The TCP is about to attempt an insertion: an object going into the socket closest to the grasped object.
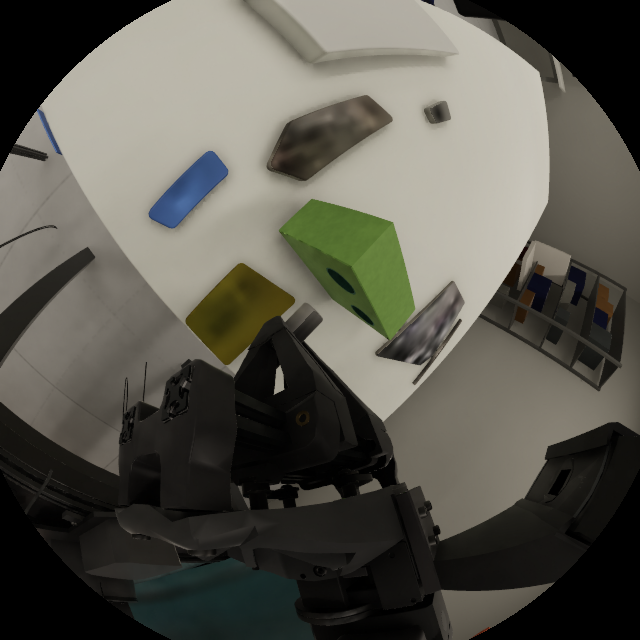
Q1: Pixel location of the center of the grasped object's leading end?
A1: (314, 310)
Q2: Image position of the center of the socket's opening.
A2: (340, 281)
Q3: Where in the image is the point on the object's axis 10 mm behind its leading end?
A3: (303, 321)
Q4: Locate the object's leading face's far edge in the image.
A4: (314, 310)
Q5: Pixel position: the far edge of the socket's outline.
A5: (338, 284)
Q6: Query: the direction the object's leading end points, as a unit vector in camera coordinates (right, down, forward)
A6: [0.69, -0.72, 0.04]
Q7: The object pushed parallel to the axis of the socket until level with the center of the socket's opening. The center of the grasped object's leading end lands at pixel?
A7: (340, 282)
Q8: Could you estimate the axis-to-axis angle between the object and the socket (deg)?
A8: 2
